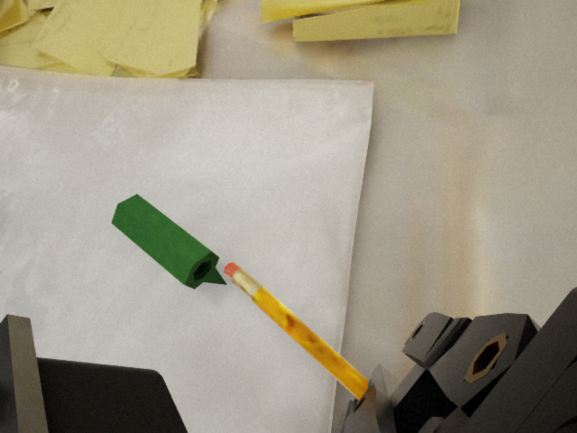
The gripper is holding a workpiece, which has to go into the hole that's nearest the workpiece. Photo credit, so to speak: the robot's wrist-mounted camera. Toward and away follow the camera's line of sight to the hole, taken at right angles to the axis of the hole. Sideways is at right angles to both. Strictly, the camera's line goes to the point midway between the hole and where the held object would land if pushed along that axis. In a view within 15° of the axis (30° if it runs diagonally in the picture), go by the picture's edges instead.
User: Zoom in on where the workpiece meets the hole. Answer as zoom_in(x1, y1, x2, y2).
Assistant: zoom_in(160, 200, 270, 310)
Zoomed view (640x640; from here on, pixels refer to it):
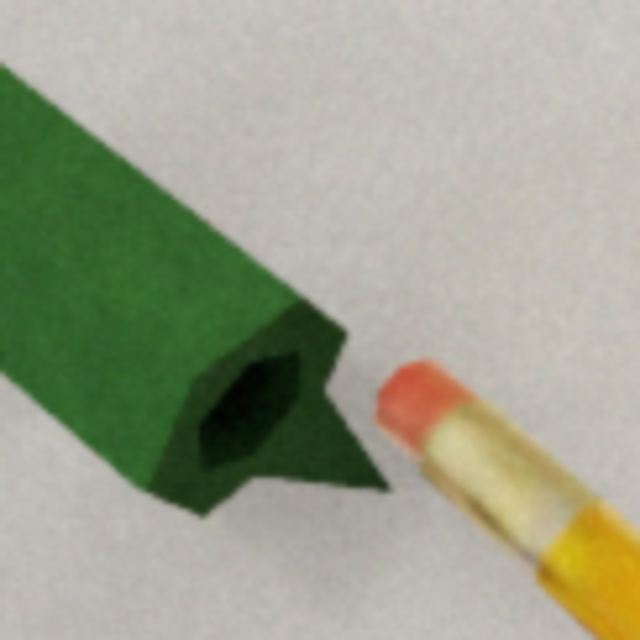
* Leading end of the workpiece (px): [395, 382]
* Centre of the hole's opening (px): [251, 410]
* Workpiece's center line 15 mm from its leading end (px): [532, 507]
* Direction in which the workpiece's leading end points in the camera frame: [-0.74, -0.59, 0.32]
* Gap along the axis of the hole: 8.2 mm
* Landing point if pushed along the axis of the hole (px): [321, 324]
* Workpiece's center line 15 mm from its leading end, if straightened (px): [539, 493]
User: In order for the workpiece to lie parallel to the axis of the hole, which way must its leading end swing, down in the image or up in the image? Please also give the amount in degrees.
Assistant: 4° down
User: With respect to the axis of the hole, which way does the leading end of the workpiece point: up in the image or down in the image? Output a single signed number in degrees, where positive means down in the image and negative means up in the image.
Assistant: -4
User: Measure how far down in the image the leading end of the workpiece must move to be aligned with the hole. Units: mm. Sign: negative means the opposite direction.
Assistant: +8.5
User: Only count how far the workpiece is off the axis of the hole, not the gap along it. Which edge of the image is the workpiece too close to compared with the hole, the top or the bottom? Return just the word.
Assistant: top
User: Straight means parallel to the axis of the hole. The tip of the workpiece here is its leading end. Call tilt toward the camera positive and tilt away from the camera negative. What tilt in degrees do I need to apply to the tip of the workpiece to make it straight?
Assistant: -3°
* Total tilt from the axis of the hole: 5°
